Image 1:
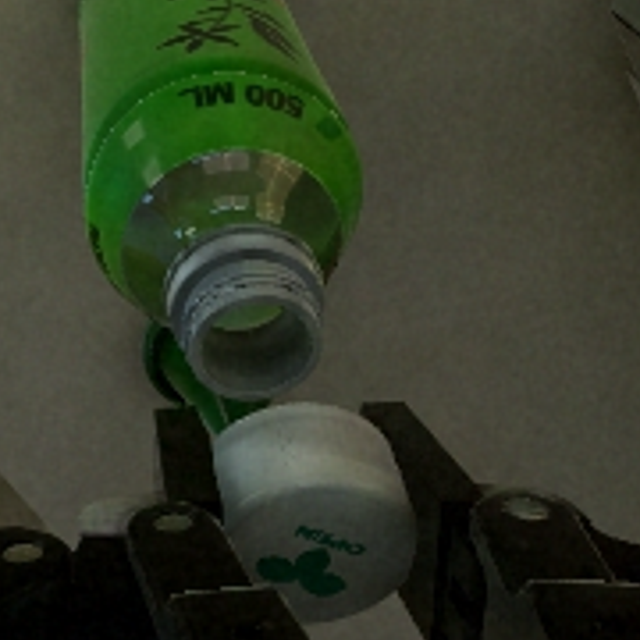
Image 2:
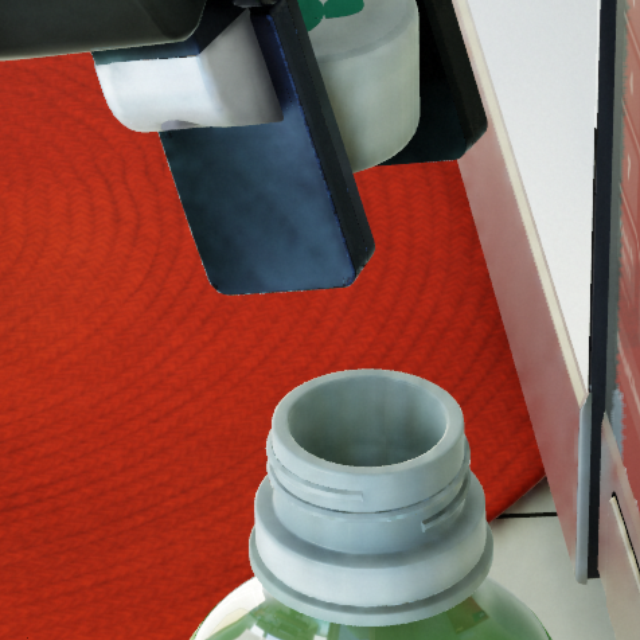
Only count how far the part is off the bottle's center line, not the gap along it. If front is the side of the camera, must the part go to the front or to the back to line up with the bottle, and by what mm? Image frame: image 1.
To the back, 8.6 mm.
